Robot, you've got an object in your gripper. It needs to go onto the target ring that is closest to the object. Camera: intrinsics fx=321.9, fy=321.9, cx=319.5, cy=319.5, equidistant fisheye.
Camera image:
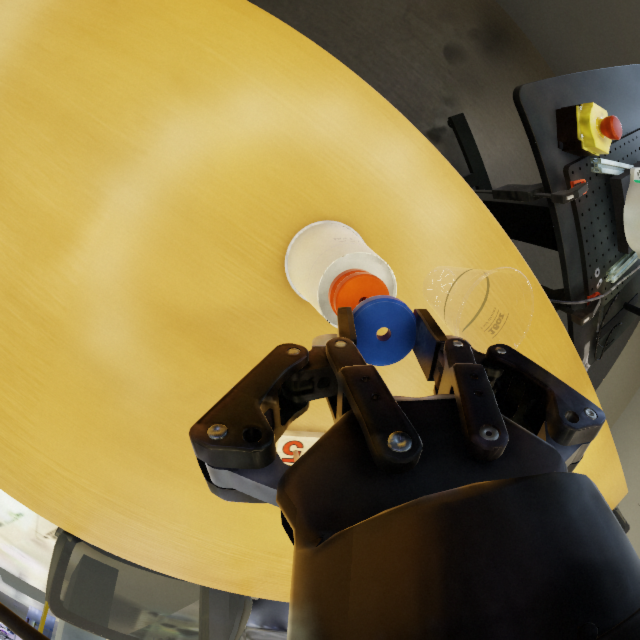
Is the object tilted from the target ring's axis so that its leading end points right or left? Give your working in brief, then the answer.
Leading end at [380, 327]
10 mm back along its center line: [383, 334]
If it were straight, that would be at [387, 335]
The difference has a component of 3.4 px left
At about 1.81 px/mm, that's 3.4 / 1.81 = 1.9 mm
Its rear end leans asin(1.9 / 10) = 11° that way, so its leading end points right
Final answer: Right

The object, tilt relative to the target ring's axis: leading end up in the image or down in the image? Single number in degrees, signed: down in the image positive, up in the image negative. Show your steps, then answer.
Leading end at [380, 327]
10 mm back along its center line: [383, 334]
If it were straight, that would be at [387, 335]
The difference has a component of 0.9 px up in the image
At about 1.79 px/mm, that's 0.9 / 1.79 = 0.5 mm
Its rear end leans asin(0.5 / 10) = 3° that way, so its leading end points down in the image
Final answer: 3

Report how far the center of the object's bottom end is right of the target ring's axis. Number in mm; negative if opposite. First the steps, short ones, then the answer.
Leading end at [380, 327], target ring at [364, 302]
Gap along the axis ≈ 40.3 mm
Pushed straight on, it lands at [359, 304]
Its miss has a component of 4.7 px left
Scale that way ≈ 1.46 px/mm
Offset = 4.7 / 1.46 = 3.2 mm
Final answer: -3.2

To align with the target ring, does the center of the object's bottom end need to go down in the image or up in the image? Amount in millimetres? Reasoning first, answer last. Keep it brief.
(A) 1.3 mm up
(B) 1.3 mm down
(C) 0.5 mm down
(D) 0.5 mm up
Leading end at [380, 327], target ring at [364, 302]
Gap along the axis ≈ 40.3 mm
Pushed straight on, it lands at [359, 304]
Its miss has a component of 1.9 px down in the image
Scale that way ≈ 1.46 px/mm
Offset = 1.9 / 1.46 = 1.3 mm
Final answer: A

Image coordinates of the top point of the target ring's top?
[365, 274]

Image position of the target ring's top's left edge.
[336, 304]

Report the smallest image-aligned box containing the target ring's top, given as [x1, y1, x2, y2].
[336, 275, 390, 328]

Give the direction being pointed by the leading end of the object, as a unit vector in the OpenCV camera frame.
[0.01, -0.31, 0.95]

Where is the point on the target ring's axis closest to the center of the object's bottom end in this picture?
[386, 325]
